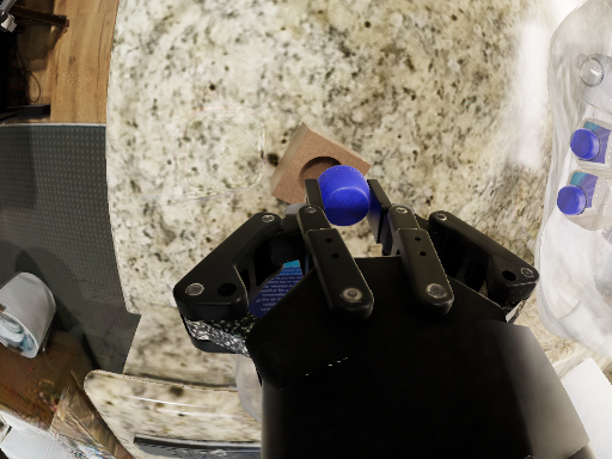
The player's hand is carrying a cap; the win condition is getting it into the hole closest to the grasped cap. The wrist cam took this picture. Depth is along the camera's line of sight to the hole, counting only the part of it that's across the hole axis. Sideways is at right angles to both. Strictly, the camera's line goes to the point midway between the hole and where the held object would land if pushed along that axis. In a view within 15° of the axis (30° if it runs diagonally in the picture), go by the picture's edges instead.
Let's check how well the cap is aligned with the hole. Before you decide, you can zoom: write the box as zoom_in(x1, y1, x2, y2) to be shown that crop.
zoom_in(280, 100, 400, 220)
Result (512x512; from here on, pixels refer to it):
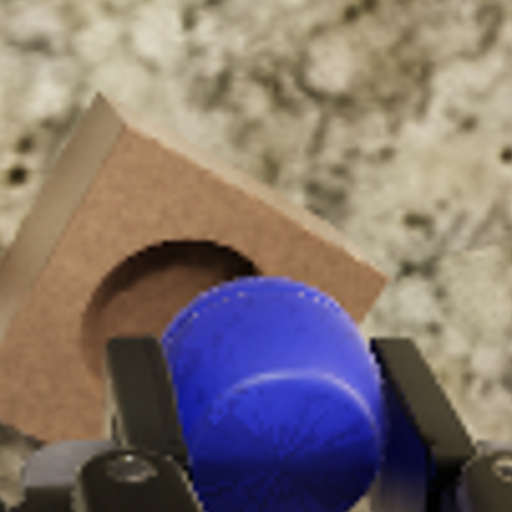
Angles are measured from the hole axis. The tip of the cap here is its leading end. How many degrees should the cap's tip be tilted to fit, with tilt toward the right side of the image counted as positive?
-10°
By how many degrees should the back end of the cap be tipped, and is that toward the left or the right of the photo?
10°, toward the right.
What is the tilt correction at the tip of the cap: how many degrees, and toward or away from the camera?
5° away from the camera
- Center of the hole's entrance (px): (182, 340)
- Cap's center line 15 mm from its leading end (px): (271, 425)
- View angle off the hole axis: 23°
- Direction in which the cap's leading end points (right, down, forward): [-0.03, -0.63, 0.78]
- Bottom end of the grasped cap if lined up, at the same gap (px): (208, 385)
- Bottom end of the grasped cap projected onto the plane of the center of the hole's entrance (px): (227, 323)
